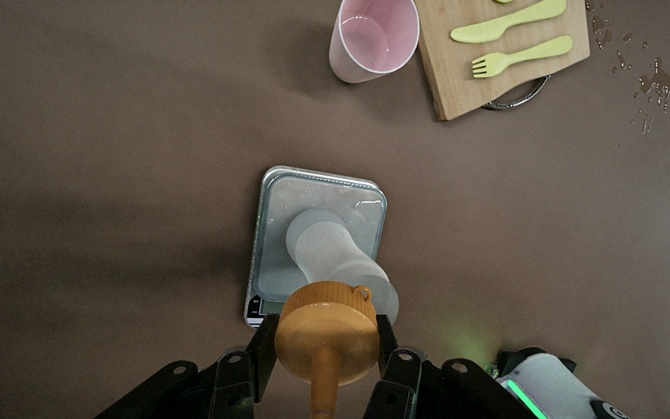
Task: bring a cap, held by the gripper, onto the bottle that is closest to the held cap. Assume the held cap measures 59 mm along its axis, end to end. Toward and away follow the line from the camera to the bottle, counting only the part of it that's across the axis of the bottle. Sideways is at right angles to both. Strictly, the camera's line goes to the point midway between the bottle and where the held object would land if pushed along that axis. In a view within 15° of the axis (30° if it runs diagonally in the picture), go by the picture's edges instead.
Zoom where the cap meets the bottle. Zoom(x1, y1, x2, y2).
zoom(160, 139, 440, 419)
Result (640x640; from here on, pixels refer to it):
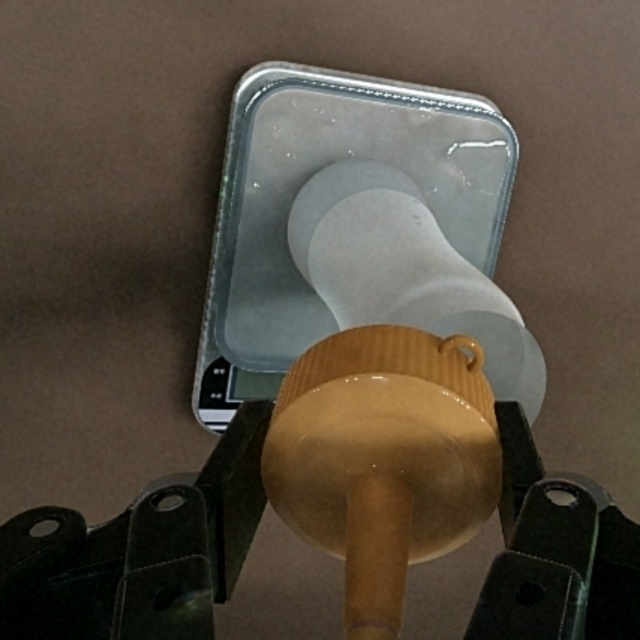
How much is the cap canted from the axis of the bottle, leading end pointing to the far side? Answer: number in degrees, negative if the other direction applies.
0.0
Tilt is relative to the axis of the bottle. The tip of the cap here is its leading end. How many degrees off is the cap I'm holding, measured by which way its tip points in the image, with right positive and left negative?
16.9°
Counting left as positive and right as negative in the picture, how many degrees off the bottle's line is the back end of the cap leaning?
16.9°
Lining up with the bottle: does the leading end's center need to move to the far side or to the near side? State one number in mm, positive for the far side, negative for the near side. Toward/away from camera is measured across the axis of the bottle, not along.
+10.6
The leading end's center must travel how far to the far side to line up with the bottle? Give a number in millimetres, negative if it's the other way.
+10.6
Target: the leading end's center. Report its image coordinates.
(385, 418)
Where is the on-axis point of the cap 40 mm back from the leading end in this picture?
(375, 574)
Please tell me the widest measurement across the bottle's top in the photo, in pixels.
177 px
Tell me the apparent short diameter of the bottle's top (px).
150 px
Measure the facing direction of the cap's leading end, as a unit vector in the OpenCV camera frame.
[0.02, -0.32, 0.95]
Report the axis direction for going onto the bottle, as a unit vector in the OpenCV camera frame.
[-0.24, -0.20, 0.95]
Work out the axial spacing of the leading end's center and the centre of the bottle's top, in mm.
20.7 mm
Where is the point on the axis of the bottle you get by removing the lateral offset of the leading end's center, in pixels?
(473, 410)
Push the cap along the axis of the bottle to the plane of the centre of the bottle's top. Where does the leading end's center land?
(369, 373)
